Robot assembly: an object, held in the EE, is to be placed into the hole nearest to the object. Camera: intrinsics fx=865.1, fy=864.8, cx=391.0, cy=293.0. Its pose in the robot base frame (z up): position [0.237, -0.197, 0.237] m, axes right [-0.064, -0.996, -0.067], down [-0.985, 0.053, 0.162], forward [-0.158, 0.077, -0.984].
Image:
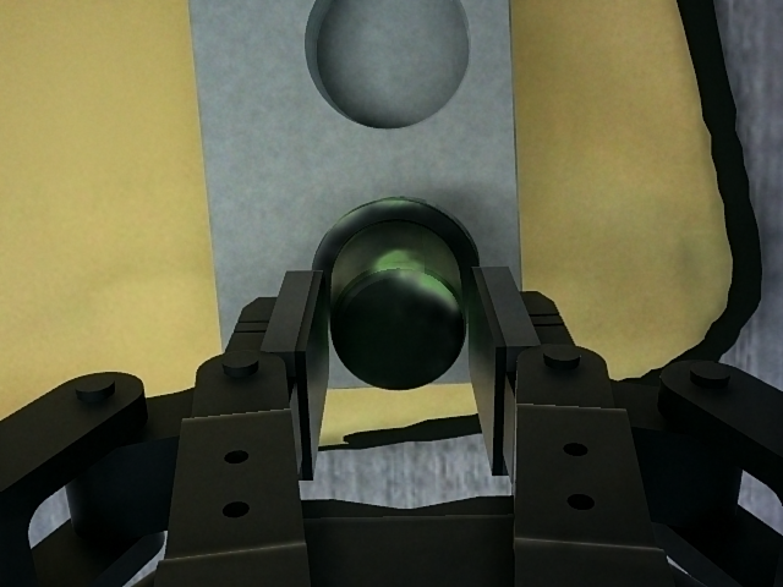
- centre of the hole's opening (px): (401, 276)
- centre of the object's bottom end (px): (395, 280)
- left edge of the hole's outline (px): (322, 275)
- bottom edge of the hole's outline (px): (401, 354)
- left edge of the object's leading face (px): (311, 281)
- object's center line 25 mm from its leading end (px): (398, 324)
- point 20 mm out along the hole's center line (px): (396, 290)
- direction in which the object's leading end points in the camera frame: [-0.01, -0.32, 0.95]
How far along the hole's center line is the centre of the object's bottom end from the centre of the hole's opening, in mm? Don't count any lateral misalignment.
Unclear when looking along the axis: about 13 to 34 mm. A look from the side would settle it.
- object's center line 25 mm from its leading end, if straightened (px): (386, 301)
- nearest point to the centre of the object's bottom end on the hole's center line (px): (395, 292)
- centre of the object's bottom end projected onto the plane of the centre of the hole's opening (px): (401, 266)
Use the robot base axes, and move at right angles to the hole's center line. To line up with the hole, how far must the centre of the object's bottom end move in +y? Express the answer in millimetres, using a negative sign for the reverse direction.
0.1
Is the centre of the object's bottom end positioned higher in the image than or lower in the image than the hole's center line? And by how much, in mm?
higher, 2.4 mm
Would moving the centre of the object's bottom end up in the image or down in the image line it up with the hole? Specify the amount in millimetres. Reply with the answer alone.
down, 2.4 mm
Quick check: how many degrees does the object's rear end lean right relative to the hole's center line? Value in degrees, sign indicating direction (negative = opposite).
5
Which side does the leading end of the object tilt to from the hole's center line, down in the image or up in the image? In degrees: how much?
up, 10 degrees
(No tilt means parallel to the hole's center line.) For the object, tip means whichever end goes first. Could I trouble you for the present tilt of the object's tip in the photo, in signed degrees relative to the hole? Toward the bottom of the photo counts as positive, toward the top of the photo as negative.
-10°
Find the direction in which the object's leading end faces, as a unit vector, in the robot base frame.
[0.17, 0.07, -0.98]
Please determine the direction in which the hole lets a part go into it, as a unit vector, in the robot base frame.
[0.00, 0.00, -1.00]
